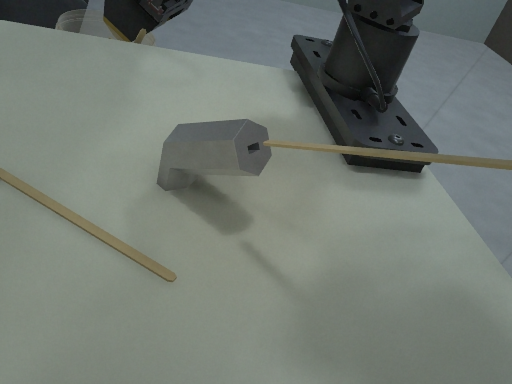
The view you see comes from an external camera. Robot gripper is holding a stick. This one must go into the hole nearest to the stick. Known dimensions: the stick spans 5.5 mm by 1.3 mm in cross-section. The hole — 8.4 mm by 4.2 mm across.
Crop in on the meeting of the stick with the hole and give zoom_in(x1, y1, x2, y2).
zoom_in(210, 60, 350, 200)
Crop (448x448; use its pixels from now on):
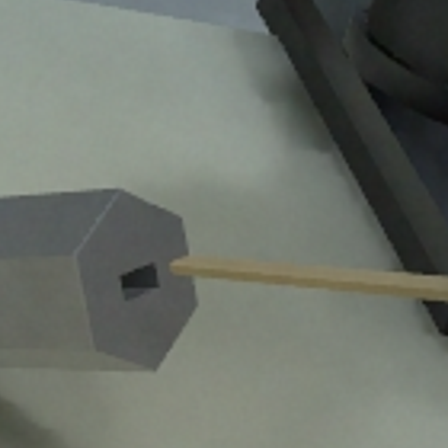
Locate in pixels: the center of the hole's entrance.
(139,281)
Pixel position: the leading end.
(177,264)
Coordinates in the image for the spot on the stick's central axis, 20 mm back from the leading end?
(282,273)
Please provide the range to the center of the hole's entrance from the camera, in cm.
23.9 cm
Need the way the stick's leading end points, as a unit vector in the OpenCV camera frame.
[-0.68, -0.14, 0.72]
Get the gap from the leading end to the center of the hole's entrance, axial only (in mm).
16.3 mm
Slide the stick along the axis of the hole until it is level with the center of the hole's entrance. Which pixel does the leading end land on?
(95,266)
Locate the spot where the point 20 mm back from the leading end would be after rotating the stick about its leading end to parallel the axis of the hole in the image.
(290,260)
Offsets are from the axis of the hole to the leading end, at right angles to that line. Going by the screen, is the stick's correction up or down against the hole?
The correction is down on the screen.
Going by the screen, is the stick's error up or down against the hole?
The error is up on the screen.
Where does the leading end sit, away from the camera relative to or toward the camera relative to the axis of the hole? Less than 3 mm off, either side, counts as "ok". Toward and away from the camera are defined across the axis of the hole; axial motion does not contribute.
toward
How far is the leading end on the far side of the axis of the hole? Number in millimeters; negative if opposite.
-9.8
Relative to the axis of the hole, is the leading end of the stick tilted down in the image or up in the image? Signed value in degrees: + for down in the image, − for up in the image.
-5
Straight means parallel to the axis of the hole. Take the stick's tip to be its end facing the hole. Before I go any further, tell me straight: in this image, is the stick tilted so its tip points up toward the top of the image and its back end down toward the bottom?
Yes
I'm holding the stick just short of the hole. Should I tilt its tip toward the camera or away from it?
Toward the camera.
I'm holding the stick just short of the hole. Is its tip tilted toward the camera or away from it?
Away from the camera.
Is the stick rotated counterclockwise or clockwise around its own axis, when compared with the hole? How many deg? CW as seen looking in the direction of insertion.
Unclear from this view: probably between 13° clockwise and 18° counterclockwise. A closer look or another angle would help.
